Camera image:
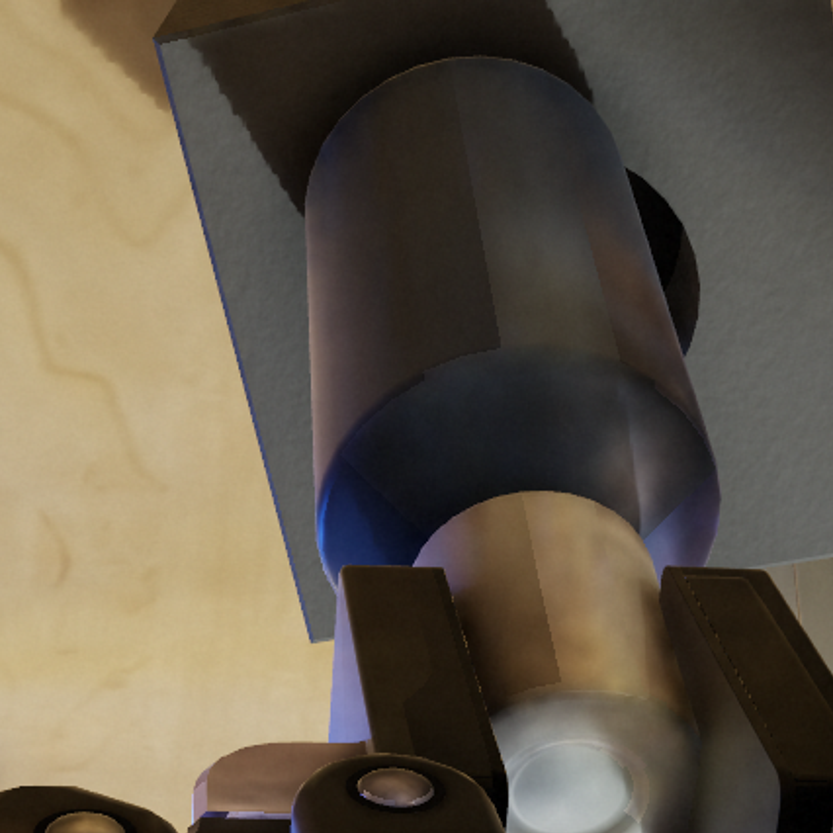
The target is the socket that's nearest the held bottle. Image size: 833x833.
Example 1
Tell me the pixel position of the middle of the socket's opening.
(528, 303)
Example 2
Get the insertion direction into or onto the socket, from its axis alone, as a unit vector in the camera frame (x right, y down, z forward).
[0.14, -0.44, 0.89]
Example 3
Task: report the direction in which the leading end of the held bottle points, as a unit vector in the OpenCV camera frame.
[0.03, -0.56, 0.83]
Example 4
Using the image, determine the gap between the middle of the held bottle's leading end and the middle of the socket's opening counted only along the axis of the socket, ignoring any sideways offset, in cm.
0.4 cm
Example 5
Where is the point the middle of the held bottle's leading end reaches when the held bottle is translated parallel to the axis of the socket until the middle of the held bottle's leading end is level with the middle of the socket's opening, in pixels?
(462, 186)
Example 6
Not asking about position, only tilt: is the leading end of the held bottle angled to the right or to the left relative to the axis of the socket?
Left
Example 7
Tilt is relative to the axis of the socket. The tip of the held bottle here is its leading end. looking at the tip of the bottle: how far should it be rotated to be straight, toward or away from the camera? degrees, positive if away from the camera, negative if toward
+9°
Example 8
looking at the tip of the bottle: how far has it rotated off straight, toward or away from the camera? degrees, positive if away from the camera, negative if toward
-9°
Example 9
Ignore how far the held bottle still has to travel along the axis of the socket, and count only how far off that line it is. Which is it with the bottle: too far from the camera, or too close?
Too close to the camera, 14 mm.
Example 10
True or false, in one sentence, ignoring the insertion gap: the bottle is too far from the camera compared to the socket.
False, it is not too far from the camera.
